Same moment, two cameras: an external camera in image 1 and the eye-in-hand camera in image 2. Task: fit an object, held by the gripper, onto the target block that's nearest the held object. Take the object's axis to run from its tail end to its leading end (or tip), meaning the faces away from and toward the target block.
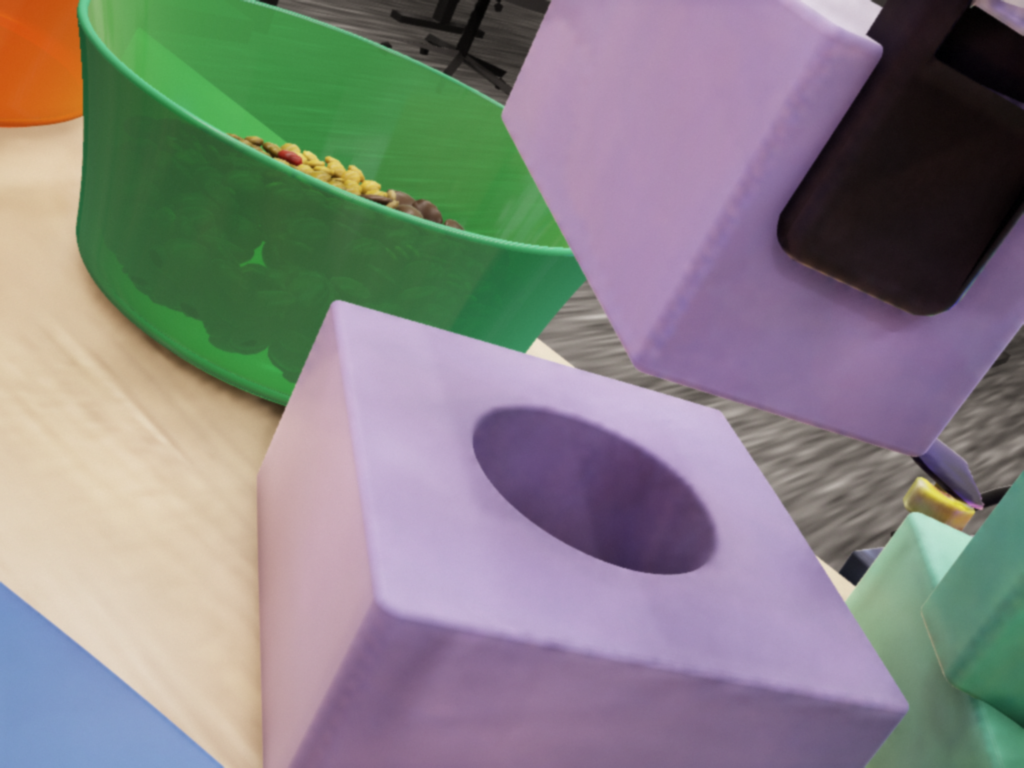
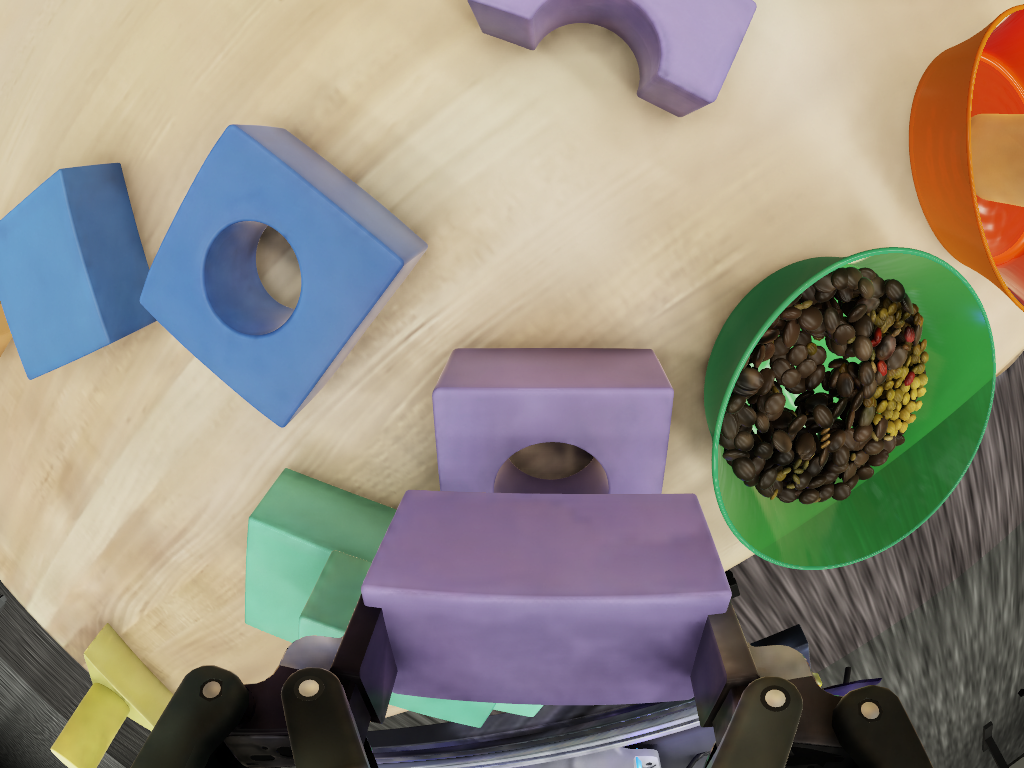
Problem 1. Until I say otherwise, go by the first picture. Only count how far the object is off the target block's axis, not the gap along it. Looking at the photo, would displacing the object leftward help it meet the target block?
No
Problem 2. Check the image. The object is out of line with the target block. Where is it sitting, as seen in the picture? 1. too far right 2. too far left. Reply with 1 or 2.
2
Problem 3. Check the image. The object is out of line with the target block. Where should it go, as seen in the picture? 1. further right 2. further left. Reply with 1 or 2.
1
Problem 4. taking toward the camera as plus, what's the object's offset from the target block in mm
+3.4 mm
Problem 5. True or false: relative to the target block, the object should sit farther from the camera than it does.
True
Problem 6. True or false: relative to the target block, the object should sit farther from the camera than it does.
True
